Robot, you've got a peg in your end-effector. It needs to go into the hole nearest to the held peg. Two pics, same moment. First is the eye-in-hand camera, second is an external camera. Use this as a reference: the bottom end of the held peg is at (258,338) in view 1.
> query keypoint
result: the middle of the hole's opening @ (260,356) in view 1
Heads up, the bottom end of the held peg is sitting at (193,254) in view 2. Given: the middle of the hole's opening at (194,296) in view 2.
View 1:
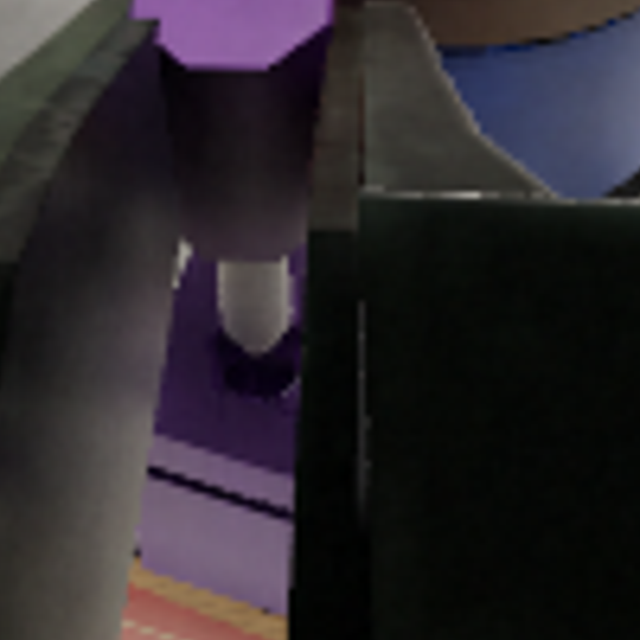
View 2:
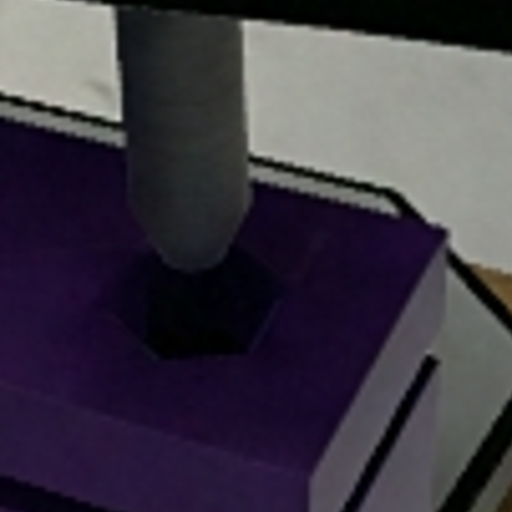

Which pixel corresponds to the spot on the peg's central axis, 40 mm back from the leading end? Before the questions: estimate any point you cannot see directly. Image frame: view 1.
(238,66)
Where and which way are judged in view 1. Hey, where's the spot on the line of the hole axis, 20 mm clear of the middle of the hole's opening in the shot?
(256,244)
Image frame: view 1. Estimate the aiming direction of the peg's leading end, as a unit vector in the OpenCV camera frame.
[-0.01, 0.66, 0.75]
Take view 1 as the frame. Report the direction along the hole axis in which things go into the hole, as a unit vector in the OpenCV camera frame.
[-0.03, 0.63, 0.78]
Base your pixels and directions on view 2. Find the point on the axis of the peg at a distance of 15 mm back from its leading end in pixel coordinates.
(179,41)
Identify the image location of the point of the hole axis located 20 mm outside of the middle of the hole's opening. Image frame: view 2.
(192,8)
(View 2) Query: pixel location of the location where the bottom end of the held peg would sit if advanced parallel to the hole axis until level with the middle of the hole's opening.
(193,298)
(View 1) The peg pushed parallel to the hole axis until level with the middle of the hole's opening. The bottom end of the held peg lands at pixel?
(258,355)
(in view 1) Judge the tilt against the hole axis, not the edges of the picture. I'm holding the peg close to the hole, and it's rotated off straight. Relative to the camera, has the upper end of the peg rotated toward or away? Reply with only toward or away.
away
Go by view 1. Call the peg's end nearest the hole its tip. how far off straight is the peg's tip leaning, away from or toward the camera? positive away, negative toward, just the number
-2°
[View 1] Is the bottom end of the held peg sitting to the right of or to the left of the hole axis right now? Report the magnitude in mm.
left, 0.2 mm
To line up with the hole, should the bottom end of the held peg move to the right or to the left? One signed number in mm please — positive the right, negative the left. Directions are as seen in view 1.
0.2
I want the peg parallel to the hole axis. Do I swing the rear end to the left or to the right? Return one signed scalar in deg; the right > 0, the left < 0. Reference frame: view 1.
1
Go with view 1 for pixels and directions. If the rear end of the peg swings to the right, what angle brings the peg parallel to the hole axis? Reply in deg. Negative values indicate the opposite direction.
1
